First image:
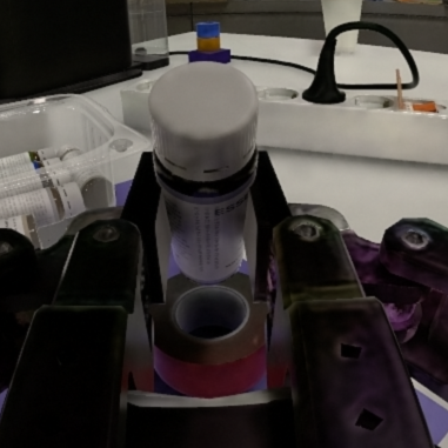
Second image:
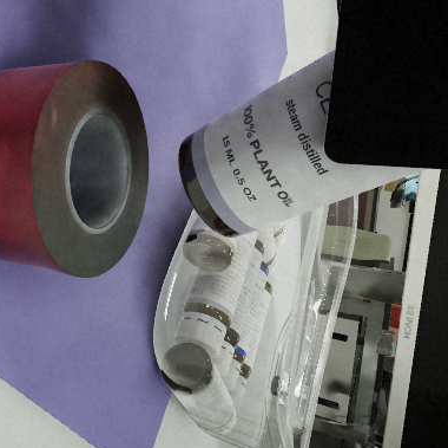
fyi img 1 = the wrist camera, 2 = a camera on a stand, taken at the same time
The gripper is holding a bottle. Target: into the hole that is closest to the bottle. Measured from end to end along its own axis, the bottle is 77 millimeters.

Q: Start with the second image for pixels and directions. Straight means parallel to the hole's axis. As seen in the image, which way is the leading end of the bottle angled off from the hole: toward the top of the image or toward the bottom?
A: bottom

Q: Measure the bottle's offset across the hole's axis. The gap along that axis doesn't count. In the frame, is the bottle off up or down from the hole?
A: down

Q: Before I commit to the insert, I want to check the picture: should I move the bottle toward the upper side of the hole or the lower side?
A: Move it toward the upper side in the picture.

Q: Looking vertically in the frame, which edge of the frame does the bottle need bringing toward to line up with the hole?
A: The top edge

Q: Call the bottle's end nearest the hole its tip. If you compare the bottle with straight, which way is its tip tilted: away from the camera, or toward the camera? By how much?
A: Away from the camera, 9.5 degrees
